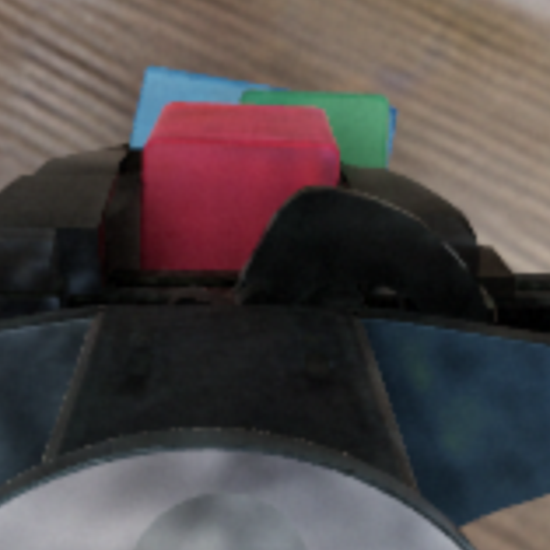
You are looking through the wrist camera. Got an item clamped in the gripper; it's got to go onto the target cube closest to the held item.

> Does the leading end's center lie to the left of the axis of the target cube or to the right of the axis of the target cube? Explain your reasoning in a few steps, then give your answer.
Leading end at [239, 183], target cube at [310, 166]
Gap along the axis ≈ 8.8 mm
Pushed straight on, it lands at [246, 183]
Its miss has a component of 63.7 px left
Scale that way ≈ 5.15 px/mm
Offset = 63.7 / 5.15 = 12.4 mm
So: Left
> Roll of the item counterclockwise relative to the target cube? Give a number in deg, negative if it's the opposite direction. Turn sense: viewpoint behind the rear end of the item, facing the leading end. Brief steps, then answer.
Across its leading end, its midline runs from [158, 179] to [319, 187]
Matched to the target cube, that would run from [158, 181] to [319, 185]
So it's rolled about 2° clockwise
So: -2
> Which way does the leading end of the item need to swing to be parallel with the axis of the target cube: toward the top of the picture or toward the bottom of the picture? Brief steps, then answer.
Leading end at [239, 183]
20 mm back along its center line: [239, 217]
If it were straight, that would be at [220, 185]
The difference has a component of 32.5 px toward the bottom of the picture
At about 6.21 px/mm, that's 32.5 / 6.21 = 5.2 mm
Its rear end leans asin(5.2 / 20) = 15° that way, so its leading end points toward the top of the picture
So: Down
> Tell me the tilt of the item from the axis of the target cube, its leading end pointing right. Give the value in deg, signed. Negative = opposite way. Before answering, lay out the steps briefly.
Leading end at [239, 183]
20 mm back along its center line: [239, 217]
If it were straight, that would be at [220, 185]
The difference has a component of 18.0 px right
At about 6.1 px/mm, that's 18.0 / 6.1 = 3.0 mm
Its rear end leans asin(3.0 / 20) = 9° that way, so its leading end points left
So: -9
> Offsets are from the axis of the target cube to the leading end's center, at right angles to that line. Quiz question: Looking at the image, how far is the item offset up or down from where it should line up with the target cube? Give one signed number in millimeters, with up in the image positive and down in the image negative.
-3.1 mm
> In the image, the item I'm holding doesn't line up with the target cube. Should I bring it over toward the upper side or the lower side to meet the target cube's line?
upper
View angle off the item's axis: 16°
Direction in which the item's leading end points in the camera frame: [-0.05, -0.19, 0.98]
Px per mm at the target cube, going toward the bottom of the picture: 5.2
